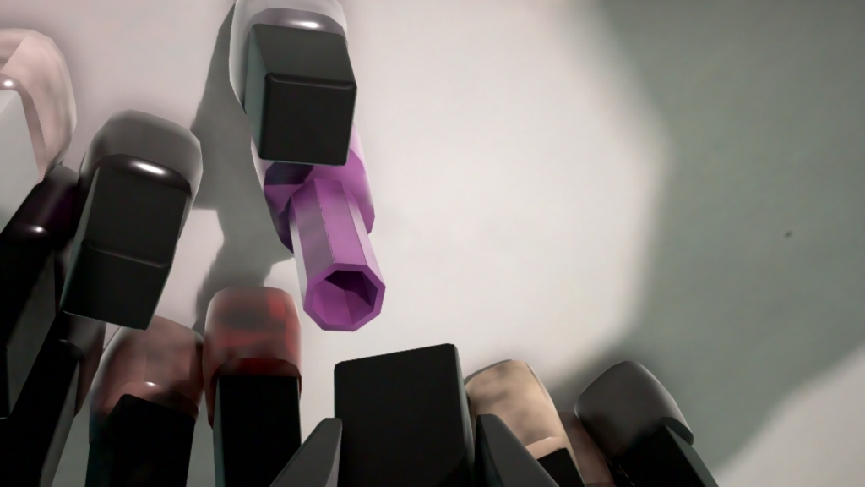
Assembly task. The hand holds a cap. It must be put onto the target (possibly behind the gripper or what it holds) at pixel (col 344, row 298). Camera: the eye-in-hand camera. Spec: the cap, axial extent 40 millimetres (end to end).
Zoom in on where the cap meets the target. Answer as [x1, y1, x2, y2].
[80, 87, 480, 487]
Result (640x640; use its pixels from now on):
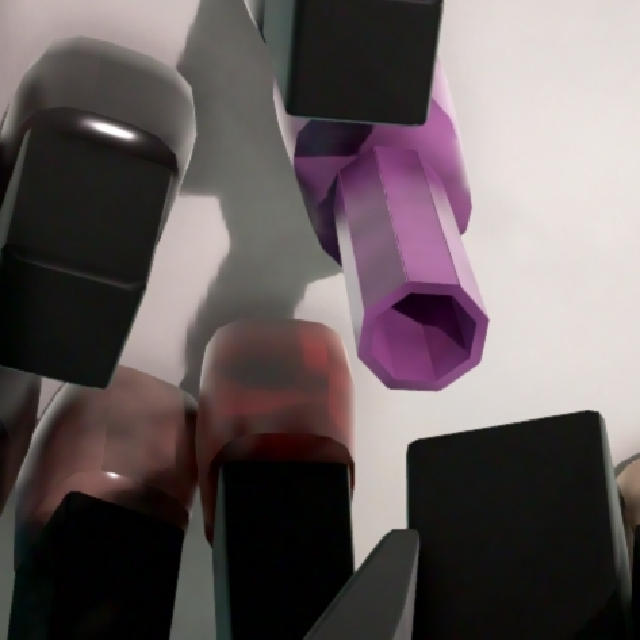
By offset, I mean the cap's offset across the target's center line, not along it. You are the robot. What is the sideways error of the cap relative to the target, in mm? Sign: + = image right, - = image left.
+5.1 mm
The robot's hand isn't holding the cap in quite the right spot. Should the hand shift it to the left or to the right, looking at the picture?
It should shift it to the left.
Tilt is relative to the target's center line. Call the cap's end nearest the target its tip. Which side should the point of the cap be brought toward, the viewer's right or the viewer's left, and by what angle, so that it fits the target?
The viewer's left, 9°
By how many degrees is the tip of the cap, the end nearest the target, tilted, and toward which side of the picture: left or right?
9° to the right
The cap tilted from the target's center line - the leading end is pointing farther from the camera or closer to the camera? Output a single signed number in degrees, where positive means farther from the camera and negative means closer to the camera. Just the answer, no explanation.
3
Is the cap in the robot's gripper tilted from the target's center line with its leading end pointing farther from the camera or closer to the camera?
farther
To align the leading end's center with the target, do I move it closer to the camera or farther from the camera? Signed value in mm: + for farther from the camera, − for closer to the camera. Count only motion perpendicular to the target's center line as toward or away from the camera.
-7.7
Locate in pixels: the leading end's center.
(520, 503)
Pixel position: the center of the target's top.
(422, 338)
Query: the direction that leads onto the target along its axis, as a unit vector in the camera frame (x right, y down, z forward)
[-0.23, -0.47, 0.86]
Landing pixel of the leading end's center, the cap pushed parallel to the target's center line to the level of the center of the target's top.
(481, 379)
